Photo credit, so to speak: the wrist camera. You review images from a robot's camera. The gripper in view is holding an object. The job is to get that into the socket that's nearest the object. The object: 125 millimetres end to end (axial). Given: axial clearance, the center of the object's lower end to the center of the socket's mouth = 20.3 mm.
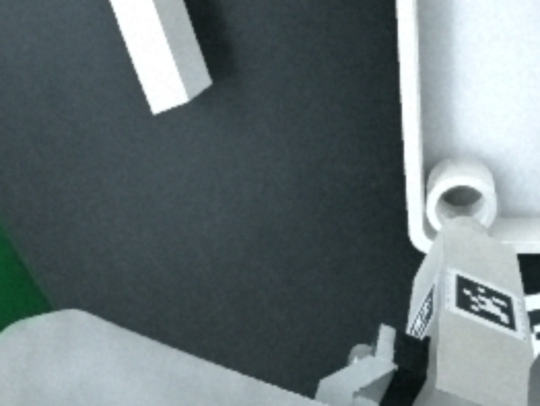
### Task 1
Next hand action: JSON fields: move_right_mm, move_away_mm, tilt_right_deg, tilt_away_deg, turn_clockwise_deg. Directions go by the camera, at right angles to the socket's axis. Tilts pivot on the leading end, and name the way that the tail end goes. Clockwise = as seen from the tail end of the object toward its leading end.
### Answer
{"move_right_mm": -0.3, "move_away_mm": -2.9, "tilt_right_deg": 1, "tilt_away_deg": 5, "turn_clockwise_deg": 0}
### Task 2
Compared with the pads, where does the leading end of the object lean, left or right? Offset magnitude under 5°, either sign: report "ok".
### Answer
ok
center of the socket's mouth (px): (461, 209)
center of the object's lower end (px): (463, 236)
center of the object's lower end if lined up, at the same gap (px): (462, 230)
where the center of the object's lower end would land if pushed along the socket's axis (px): (462, 214)
